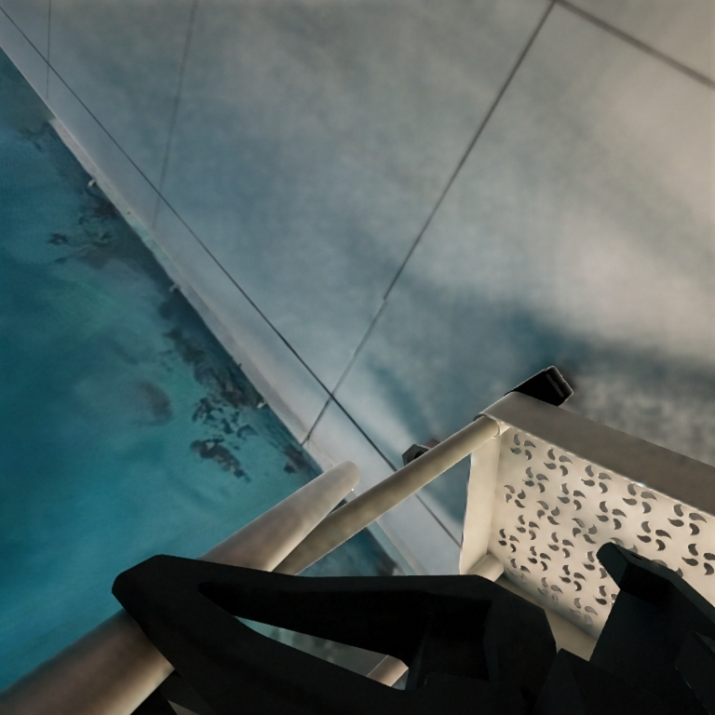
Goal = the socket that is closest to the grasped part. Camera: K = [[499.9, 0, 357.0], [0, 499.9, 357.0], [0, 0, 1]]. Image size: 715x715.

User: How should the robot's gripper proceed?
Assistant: Swing the grasped part's back end 6° to the left and 8° toward the top of the picture, pivoting on its leading end. Move the grasped part 9.3 mm to the right and 6.4 mm toward the top of the picture. Then guide it straight in.
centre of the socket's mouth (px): [416, 460]
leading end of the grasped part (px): [346, 474]
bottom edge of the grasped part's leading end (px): [346, 489]
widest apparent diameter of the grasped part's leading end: 29 px
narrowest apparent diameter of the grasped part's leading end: 27 px
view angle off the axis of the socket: 11°
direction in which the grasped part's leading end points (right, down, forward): [0.20, 0.05, 0.98]
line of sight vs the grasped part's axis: 16°

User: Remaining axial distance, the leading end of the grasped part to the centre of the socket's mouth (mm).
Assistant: Can't tell exactly when looking along the axis: roughly 153 to 198 mm. A side view would help.
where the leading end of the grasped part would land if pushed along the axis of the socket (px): [406, 467]
